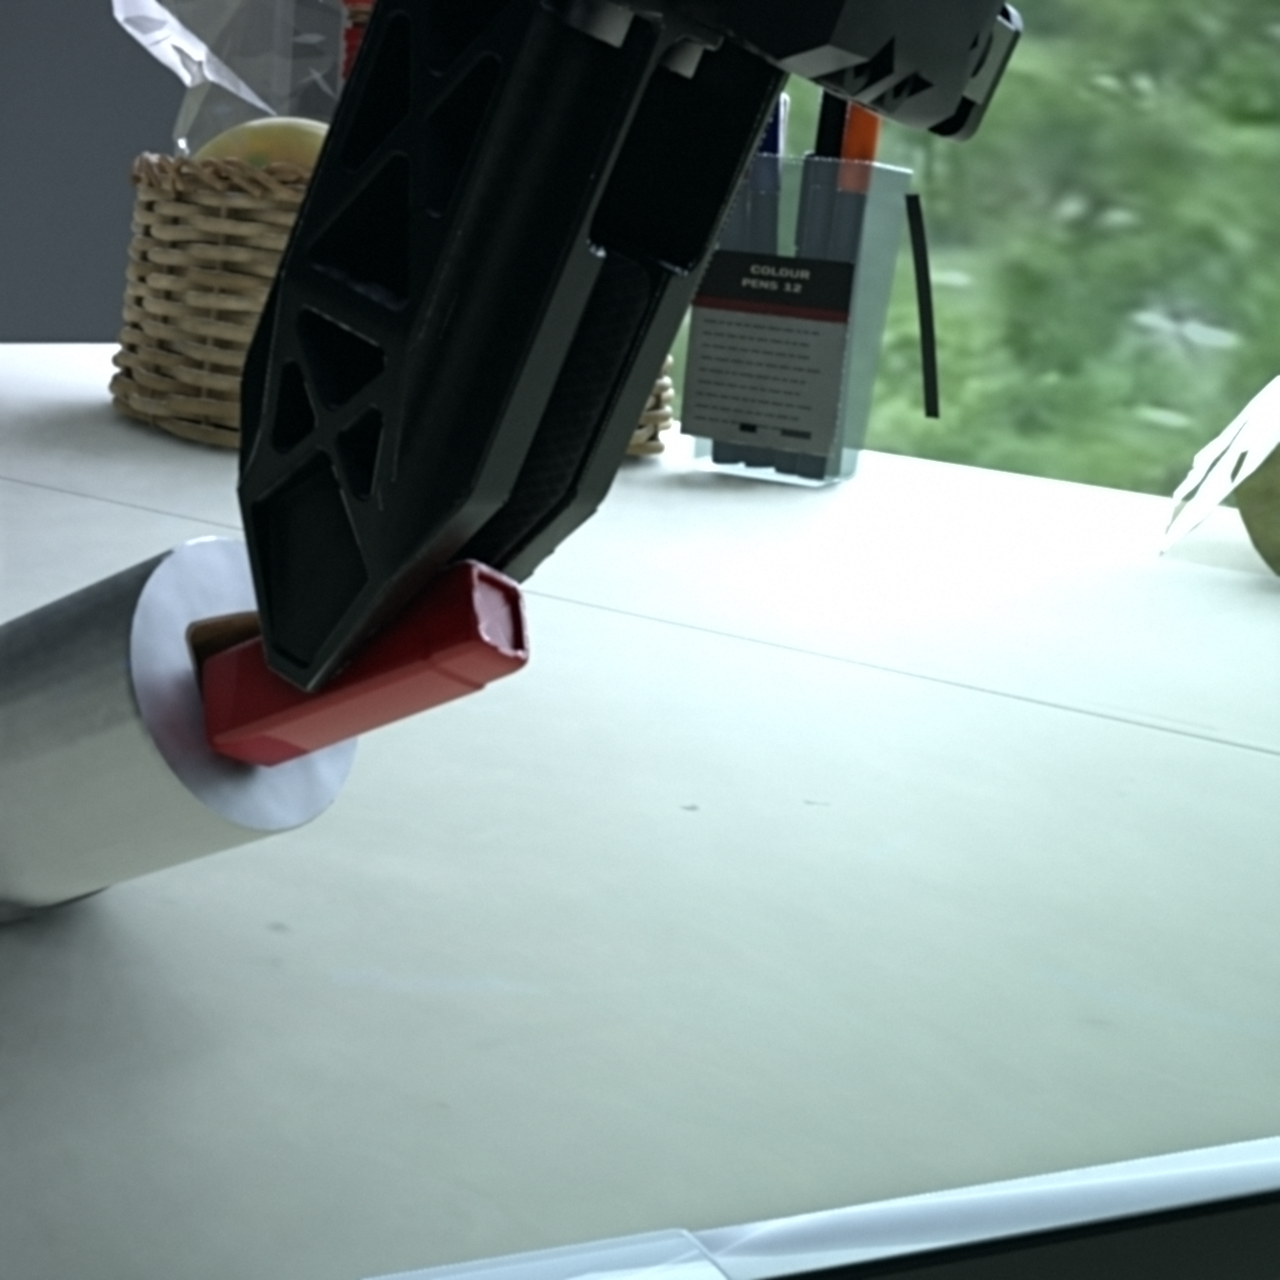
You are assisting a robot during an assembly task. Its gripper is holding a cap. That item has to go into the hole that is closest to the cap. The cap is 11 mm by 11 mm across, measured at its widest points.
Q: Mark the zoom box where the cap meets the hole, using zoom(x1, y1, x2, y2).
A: zoom(0, 470, 540, 1010)
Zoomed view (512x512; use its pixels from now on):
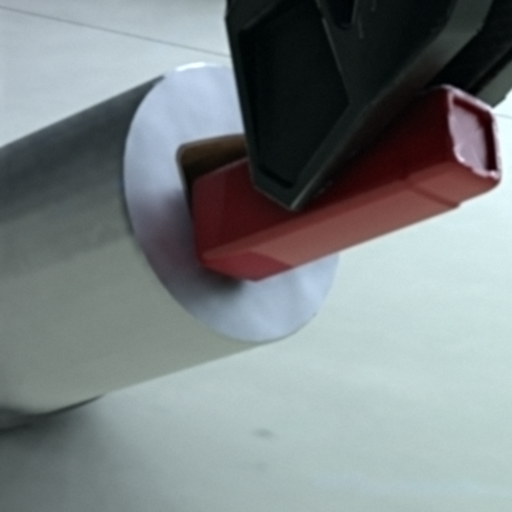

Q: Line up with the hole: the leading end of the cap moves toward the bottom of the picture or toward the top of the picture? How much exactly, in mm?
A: Up, 2.7 mm

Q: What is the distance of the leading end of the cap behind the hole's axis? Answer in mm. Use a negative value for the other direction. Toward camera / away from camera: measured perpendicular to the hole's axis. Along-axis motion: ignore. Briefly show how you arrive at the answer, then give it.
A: Leading end at [226, 231], hole at [238, 201]
Gap along the axis ≈ 1.2 mm
Pushed straight in, it lands at [218, 233]
Its miss has a component of 30.2 px toward the viewer
Scale that way ≈ 6.26 px/mm
Offset = 30.2 / 6.26 = 4.8 mm
Answer: -4.8

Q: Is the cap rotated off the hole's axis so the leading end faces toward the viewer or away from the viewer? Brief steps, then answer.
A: Leading end at [226, 231]
30 mm back along its center line: [436, 149]
If it were straight, that would be at [421, 160]
The difference has a component of 20.1 px away from the viewer
At about 5.93 px/mm, that's 20.1 / 5.93 = 3.4 mm
Its tail end leans asin(3.4 / 30) = 7° that way, so its leading end points toward the viewer
Answer: Toward

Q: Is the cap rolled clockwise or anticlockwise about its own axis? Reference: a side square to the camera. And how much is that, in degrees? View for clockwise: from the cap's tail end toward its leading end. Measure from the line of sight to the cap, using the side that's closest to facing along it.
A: Clockwise, 28°

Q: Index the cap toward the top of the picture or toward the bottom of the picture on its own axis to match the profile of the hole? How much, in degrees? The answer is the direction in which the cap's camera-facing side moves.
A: Down, 22°

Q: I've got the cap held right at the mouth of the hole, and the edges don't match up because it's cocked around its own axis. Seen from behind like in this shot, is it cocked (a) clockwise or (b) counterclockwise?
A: a

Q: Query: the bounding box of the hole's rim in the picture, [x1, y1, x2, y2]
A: [174, 133, 299, 273]

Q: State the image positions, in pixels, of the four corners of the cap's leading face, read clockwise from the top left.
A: [190, 174], [256, 198], [261, 286], [193, 265]

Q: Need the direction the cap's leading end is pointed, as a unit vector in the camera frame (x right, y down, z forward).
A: [-0.84, 0.31, 0.45]

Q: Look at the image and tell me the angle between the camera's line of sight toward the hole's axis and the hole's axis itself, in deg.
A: 46°
